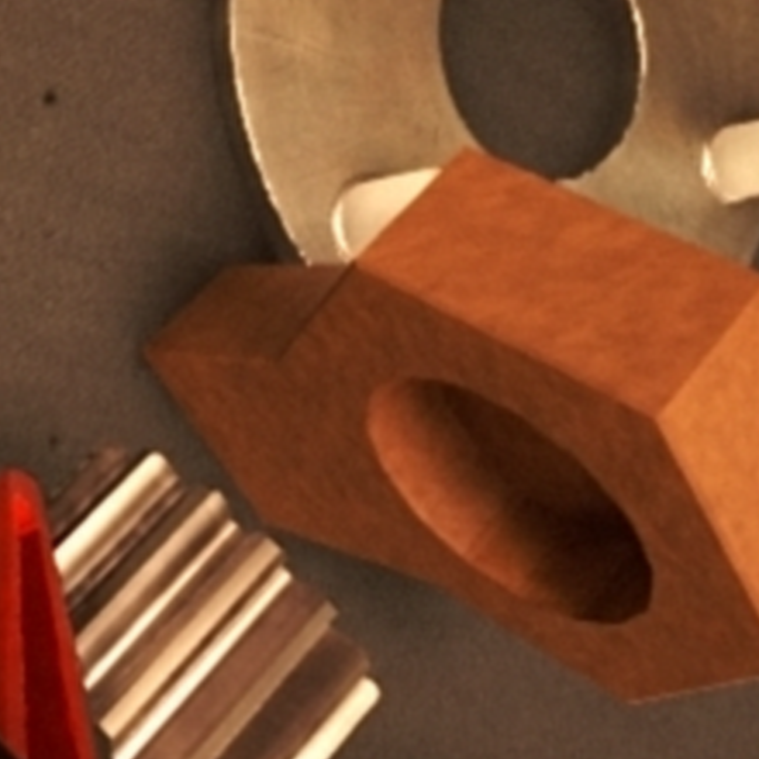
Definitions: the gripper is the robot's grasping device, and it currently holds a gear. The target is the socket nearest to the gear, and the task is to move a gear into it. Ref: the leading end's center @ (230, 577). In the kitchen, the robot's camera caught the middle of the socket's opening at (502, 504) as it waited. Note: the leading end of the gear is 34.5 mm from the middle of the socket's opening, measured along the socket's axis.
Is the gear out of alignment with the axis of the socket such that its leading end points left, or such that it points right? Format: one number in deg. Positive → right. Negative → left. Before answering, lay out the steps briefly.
Leading end at (230, 577)
20 mm back along its center line: (109, 709)
If it were straight, that would be at (109, 709)
The difference has a component of 0.5 px right
At about 9.31 px/mm, that's 0.5 / 9.31 = 0.1 mm
Its rear end leans asin(0.1 / 20) = 0° that way
Answer: 0
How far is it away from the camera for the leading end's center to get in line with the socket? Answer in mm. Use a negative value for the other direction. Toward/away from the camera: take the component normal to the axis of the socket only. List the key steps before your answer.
Leading end at (230, 577), socket at (502, 504)
Gap along the axis ≈ 34.5 mm
Pushed straight in, it lands at (414, 375)
Its miss has a component of 41.0 px toward the camera
Scale that way ≈ 3.58 px/mm
Offset = 41.0 / 3.58 = 11.5 mm
Answer: 11.5
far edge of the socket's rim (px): (452, 549)
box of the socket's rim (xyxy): [367, 376, 652, 623]
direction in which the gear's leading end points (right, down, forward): [0.65, -0.66, 0.37]
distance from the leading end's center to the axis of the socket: 21.8 mm
